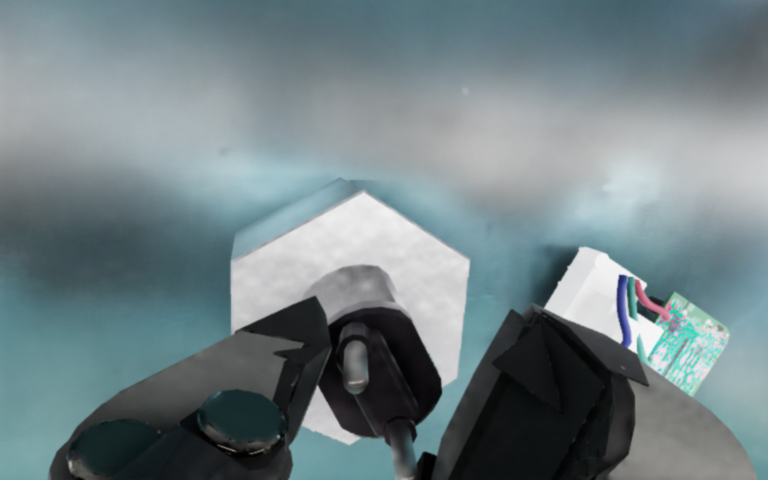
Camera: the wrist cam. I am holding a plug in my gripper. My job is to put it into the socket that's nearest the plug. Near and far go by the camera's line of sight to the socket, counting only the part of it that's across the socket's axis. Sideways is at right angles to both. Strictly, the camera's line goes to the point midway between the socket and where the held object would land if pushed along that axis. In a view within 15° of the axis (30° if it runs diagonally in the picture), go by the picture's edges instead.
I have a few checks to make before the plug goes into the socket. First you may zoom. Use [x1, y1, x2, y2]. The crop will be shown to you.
[220, 180, 520, 480]
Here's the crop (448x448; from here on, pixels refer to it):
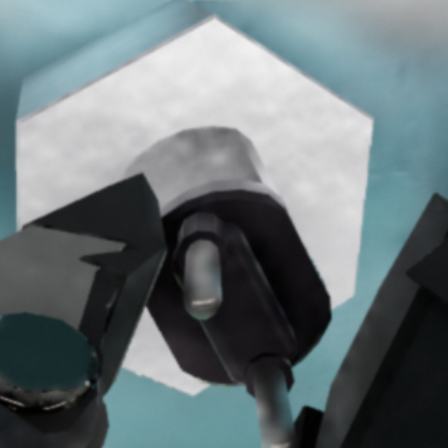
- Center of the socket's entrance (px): x=203, y=218

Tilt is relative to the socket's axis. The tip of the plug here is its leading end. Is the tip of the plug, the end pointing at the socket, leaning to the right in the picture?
Yes
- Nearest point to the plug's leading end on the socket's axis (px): x=232, y=273
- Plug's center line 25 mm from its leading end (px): x=241, y=366
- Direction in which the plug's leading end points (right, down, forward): [-0.06, -0.15, 0.99]
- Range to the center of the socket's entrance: 12.1 cm

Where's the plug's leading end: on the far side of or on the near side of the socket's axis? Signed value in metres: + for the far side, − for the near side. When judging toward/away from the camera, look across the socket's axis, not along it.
-0.0002
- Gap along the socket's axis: 0.0200 m
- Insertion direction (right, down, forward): [-0.27, -0.22, 0.94]
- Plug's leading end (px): x=232, y=272
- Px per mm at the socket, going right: 5.8
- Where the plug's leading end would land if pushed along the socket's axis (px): x=203, y=217

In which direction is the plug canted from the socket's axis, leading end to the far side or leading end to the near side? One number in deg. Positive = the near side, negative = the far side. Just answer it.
-10

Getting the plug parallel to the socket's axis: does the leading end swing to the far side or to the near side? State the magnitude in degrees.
Near side, 10°
